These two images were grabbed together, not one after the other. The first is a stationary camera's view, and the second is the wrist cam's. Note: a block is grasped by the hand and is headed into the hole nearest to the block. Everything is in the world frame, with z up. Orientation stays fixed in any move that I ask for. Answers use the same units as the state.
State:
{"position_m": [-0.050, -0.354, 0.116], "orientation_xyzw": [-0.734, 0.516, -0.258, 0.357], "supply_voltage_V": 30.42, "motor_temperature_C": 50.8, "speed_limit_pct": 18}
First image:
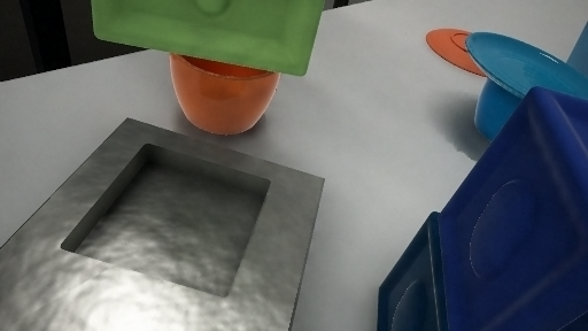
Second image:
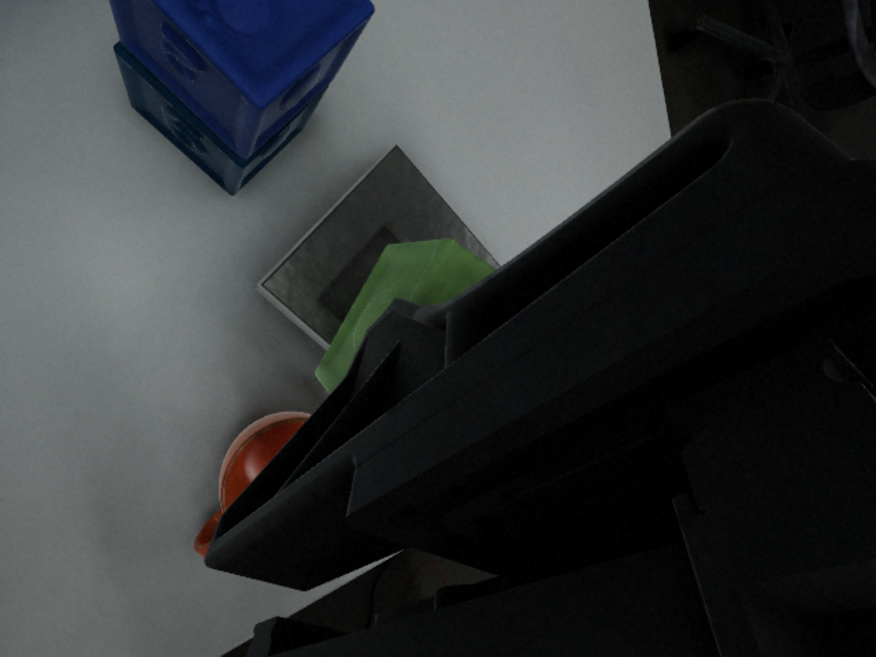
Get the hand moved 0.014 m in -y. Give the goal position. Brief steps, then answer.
Now at [-0.050, -0.354, 0.116]
Move by [0.000, -0.014, 0.000]
x: -0.050 + 0.000 = -0.050
y: -0.354 - 0.014 = -0.368
z: 0.116 + 0.000 = 0.116
Answer: [-0.050, -0.368, 0.116]
